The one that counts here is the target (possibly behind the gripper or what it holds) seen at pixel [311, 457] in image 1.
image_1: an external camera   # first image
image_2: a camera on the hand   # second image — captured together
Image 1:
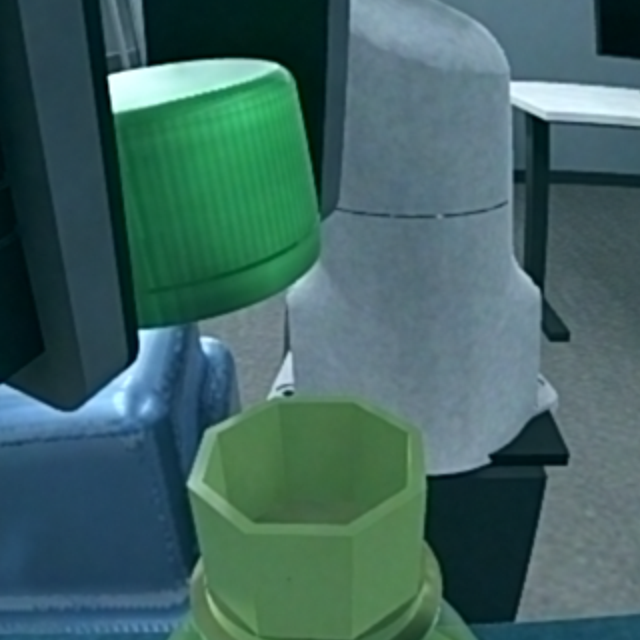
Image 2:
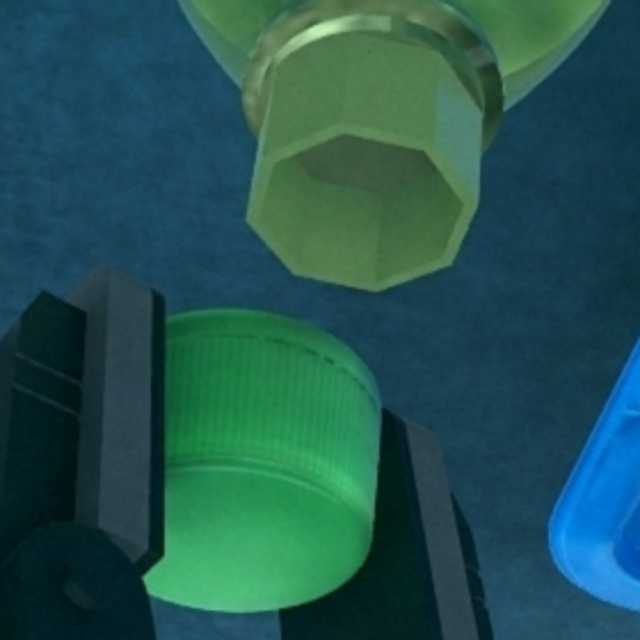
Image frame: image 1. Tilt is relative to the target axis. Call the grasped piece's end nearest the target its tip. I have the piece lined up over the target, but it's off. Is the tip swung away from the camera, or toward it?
Away from the camera.

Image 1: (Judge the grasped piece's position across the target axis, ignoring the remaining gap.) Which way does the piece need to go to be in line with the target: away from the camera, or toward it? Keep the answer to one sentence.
It needs to go toward the camera.

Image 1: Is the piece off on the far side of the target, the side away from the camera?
Yes

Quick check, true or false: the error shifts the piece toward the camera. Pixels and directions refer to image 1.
False

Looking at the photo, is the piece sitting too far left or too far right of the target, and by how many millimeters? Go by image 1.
Too far left, 11.2 mm

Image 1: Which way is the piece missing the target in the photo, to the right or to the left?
It's missing it to the left.

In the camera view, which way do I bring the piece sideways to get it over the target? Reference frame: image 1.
To the right
